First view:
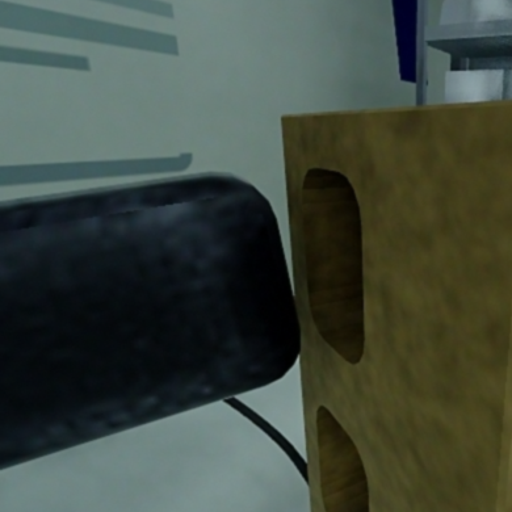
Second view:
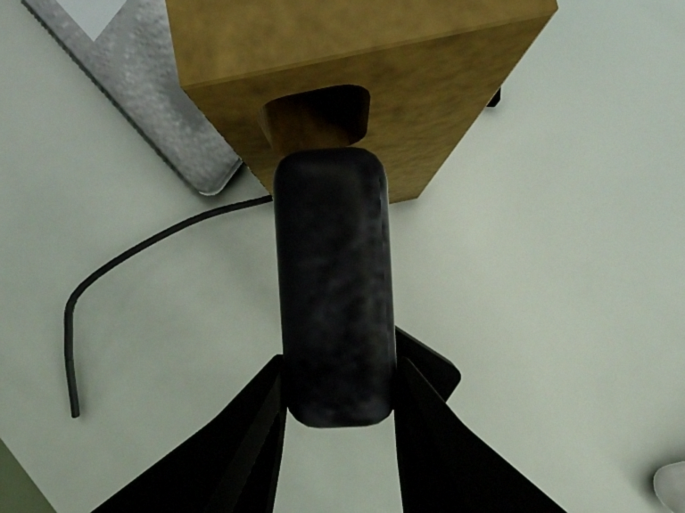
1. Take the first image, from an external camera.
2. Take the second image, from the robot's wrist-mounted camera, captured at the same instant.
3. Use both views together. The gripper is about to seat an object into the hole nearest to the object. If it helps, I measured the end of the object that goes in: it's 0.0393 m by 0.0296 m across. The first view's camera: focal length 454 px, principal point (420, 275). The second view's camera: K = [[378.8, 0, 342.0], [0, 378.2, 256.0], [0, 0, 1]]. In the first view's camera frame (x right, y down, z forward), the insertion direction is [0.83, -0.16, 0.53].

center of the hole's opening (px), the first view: (330, 265)
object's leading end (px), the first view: (284, 267)
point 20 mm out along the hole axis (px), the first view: (232, 280)
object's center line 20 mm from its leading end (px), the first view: (172, 292)
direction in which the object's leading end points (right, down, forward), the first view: [0.90, -0.24, 0.37]
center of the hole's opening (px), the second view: (317, 126)
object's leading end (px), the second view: (330, 158)
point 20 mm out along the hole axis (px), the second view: (330, 192)
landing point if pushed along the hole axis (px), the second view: (322, 123)
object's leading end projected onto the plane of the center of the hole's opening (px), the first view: (333, 259)
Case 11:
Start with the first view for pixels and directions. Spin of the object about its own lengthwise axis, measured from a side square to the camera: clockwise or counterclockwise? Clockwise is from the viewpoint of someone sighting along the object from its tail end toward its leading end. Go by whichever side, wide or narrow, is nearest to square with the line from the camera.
clockwise
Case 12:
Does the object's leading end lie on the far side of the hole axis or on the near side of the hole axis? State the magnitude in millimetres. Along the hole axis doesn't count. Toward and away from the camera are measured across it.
2.2 mm to the near side
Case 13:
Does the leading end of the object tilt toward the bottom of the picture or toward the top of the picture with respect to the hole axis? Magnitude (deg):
4 degrees up
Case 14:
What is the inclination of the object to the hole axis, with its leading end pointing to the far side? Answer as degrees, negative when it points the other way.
-10
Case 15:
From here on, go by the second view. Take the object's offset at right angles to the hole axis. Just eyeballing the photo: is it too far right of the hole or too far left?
It's too far right.
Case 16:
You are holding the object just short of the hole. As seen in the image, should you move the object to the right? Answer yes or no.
No
